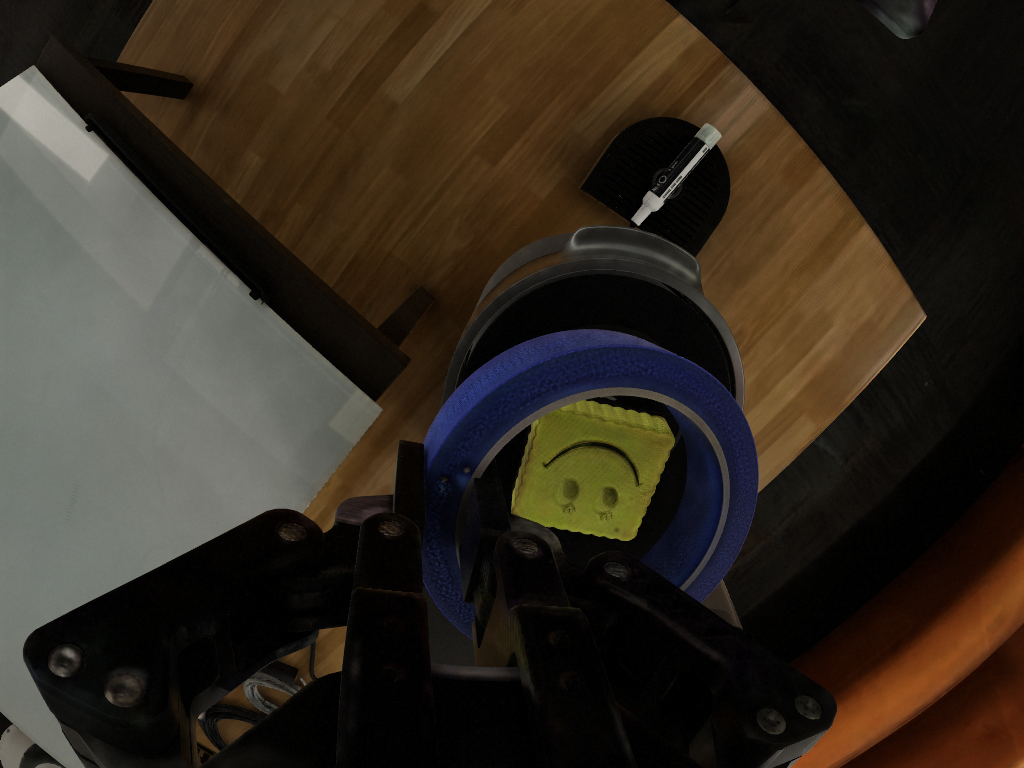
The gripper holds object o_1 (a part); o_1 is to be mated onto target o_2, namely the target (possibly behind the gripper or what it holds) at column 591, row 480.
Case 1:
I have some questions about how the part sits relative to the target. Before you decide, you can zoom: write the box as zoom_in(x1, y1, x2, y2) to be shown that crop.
zoom_in(350, 210, 830, 690)
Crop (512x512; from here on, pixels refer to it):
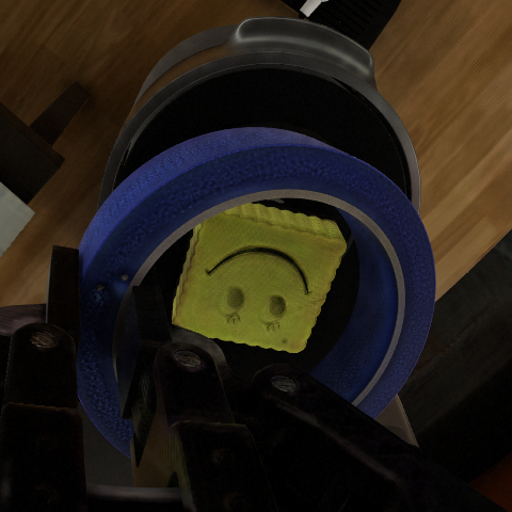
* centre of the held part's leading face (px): [243, 300]
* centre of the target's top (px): [257, 288]
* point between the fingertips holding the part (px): [96, 289]
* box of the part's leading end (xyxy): [67, 126, 394, 434]
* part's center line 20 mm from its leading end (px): [264, 332]
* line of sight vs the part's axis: 31°
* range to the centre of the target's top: 19.6 cm
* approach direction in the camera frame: [0.04, -0.36, 0.93]
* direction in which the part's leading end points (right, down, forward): [-0.17, -0.26, 0.95]
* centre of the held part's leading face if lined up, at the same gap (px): [265, 329]
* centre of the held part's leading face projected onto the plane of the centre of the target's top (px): [238, 260]

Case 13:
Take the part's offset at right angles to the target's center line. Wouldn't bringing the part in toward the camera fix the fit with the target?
No

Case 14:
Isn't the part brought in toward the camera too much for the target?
Yes

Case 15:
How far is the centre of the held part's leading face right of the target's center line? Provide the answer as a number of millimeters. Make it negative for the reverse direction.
-5.0

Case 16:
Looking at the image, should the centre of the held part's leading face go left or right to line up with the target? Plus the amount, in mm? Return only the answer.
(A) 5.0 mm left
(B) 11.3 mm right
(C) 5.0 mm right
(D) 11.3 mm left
C

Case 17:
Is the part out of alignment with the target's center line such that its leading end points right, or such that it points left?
left

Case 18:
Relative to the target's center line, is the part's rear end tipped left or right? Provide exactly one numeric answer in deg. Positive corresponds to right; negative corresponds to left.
+13

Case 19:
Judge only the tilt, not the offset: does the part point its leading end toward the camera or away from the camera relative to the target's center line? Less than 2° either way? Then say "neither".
away

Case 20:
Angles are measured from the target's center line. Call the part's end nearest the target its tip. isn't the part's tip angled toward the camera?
no
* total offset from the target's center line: 13.0 mm
